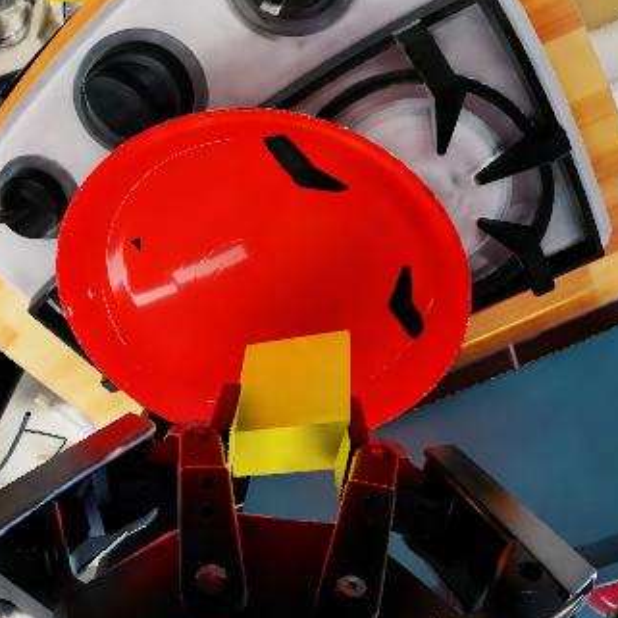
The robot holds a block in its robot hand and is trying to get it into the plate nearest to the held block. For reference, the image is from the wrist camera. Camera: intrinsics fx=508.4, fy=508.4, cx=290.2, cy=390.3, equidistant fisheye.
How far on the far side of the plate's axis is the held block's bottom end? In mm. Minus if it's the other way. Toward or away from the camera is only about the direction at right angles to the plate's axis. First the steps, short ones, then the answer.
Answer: Leading end at (294, 363), plate at (255, 319)
Gap along the axis ≈ 27.9 mm
Pushed straight in, it lands at (299, 317)
Its miss has a component of 9.2 px nearer to the camera
Scale that way ≈ 1.79 px/mm
Offset = 9.2 / 1.79 = 5.1 mm
Answer: -5.1
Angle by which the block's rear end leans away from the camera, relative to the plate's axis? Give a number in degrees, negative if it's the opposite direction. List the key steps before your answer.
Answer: If it were straight, the block would be seen about 45° from end-on
It's seen about 47° from end-on
Its rear end leans 47 - 45 = 2° further from the camera, so its leading end points nearer to the camera
Answer: 2
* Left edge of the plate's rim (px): (61, 291)
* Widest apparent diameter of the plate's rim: 410 px
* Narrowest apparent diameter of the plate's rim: 324 px
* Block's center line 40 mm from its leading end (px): (286, 451)
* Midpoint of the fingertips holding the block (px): (289, 410)
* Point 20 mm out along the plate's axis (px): (248, 351)
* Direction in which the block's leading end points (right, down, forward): [0.07, -0.76, 0.64]
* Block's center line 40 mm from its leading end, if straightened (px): (284, 448)
